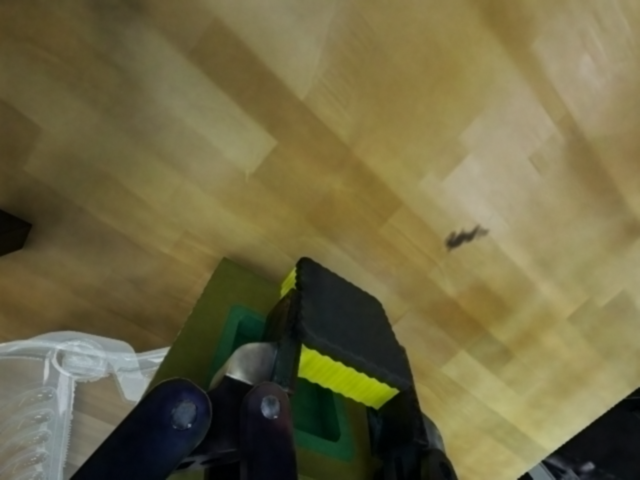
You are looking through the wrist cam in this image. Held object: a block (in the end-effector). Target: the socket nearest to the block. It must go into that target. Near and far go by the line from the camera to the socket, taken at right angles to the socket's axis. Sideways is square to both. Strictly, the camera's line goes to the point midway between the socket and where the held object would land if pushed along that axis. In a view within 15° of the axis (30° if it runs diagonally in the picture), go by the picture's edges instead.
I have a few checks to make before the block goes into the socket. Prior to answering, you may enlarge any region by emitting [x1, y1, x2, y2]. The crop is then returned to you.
[160, 170, 470, 480]
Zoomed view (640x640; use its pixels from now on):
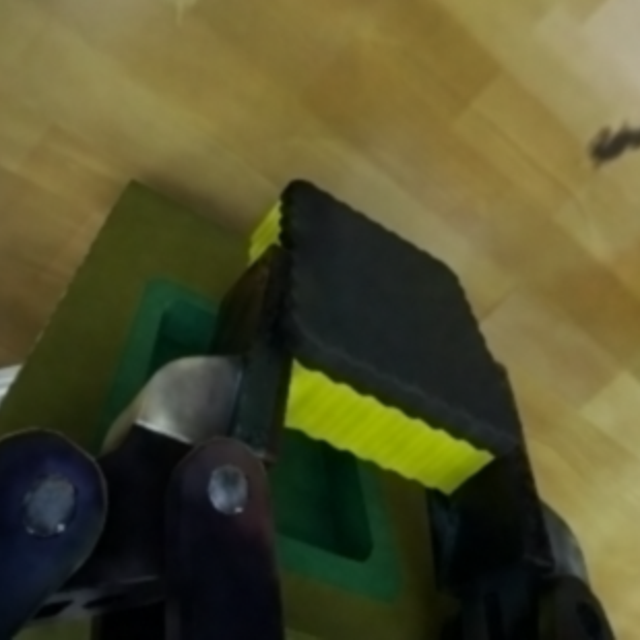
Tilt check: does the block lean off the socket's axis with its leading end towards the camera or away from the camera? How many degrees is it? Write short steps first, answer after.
If it were straight, the block would be seen about 63° from end-on
It's seen about 57° from end-on
Its rear end leans 63 - 57 = 6° towards the camera, so its leading end points away from the camera
Final answer: Away, 6 degrees
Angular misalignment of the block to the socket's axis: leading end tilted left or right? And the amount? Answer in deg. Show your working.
Leading end at [341, 349]
10 mm back along its center line: [370, 320]
If it were straight, that would be at [368, 315]
The difference has a component of 4.0 px right
At about 4.84 px/mm, that's 4.0 / 4.84 = 0.8 mm
Its rear end leans asin(0.8 / 10) = 5° that way, so its leading end points left
Final answer: Left, 5 degrees
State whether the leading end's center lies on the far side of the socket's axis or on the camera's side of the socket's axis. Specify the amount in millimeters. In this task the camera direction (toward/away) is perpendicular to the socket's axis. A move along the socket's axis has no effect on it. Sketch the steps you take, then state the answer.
Leading end at [341, 349], socket at [258, 411]
Gap along the axis ≈ 22.0 mm
Pushed straight in, it lands at [286, 421]
Its miss has a component of 12.1 px away from the camera
Scale that way ≈ 2.85 px/mm
Offset = 12.1 / 2.85 = 4.2 mm
Final answer: Far side, 4.2 mm
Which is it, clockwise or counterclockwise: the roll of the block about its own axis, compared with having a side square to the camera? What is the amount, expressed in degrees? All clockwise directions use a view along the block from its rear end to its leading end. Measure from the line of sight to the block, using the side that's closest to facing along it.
Counterclockwise, 35 degrees
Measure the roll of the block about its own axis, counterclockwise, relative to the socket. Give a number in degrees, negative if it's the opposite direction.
1
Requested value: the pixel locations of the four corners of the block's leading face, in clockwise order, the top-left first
[249, 229], [408, 316], [460, 504], [229, 406]
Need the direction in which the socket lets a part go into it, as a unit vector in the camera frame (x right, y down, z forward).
[-0.56, 0.80, 0.19]
